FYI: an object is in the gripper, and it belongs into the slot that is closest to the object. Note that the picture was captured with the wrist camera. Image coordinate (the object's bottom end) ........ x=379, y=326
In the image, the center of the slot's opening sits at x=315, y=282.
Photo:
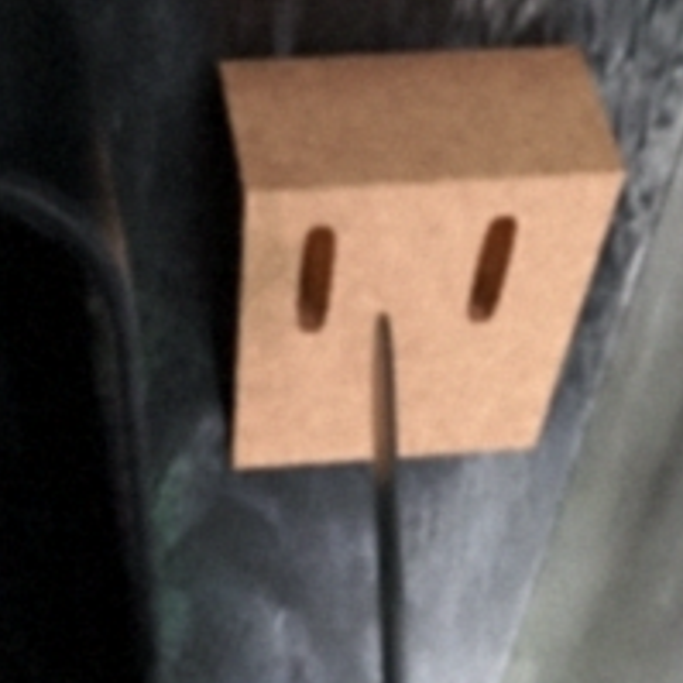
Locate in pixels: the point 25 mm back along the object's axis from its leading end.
x=384, y=425

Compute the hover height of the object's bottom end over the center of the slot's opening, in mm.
25.3

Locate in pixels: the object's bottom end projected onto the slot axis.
x=334, y=372

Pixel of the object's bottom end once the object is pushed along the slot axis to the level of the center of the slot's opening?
x=357, y=234

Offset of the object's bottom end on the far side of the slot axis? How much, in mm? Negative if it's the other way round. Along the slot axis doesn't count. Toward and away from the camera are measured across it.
-5.9

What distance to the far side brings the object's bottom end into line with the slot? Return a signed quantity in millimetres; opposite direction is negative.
+5.9

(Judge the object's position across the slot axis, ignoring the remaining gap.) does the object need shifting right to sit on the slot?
no

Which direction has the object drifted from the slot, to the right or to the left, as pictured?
It has drifted to the right.
